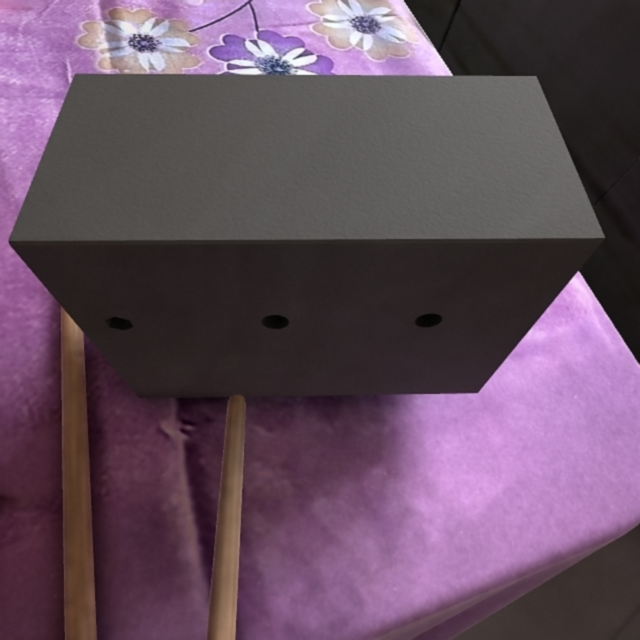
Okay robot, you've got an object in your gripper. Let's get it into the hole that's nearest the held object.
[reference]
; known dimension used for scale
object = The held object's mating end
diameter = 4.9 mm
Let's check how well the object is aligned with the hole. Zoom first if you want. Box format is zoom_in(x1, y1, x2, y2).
zoom_in(90, 230, 410, 550)
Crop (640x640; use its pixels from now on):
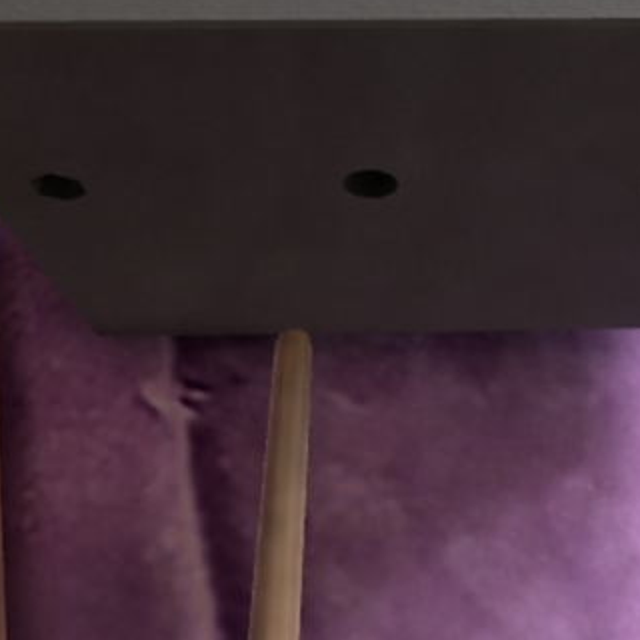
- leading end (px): (294, 331)
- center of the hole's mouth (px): (370, 184)
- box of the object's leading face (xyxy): [277, 325, 312, 337]
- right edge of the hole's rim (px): (398, 185)
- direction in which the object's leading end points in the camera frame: [-0.02, -0.86, 0.50]
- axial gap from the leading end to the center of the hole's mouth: 21.2 mm
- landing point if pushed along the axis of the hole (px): (305, 175)
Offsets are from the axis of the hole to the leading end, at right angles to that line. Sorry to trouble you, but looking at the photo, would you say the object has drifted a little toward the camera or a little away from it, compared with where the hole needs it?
toward
